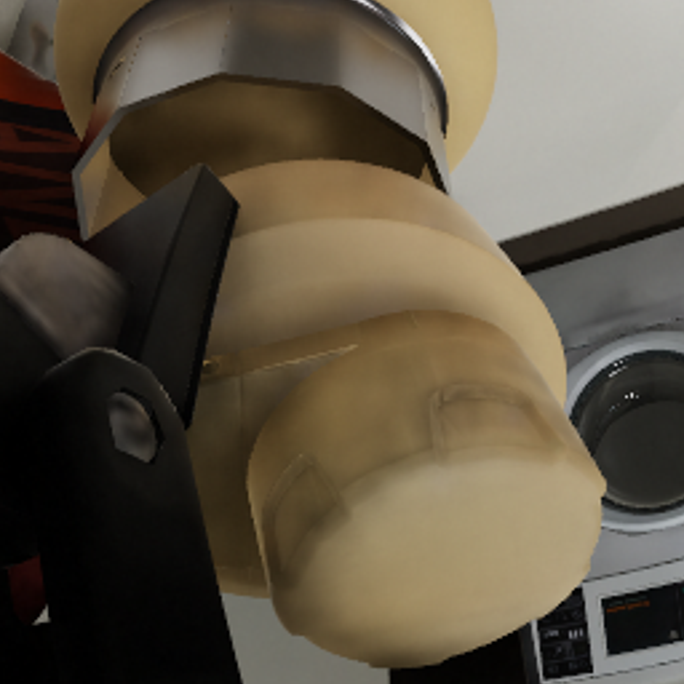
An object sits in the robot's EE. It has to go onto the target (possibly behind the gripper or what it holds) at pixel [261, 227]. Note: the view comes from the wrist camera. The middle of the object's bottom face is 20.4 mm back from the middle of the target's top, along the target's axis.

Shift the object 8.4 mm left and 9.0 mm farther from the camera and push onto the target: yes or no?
No. That move goes the wrong way. Swing the object's rear end 8° left and 24° farther from the camera, pivoting on its leading end. Shift the object 8.4 mm left and 9.0 mm closer to the camera. Then push it straight on.
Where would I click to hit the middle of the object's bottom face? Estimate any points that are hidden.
[306, 365]
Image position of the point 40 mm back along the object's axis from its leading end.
[354, 564]
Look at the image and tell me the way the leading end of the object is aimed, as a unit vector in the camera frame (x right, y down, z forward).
[-0.14, -0.41, 0.90]
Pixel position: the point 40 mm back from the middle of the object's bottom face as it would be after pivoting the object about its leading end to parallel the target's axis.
[299, 620]
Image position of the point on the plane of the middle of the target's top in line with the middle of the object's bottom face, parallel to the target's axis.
[309, 263]
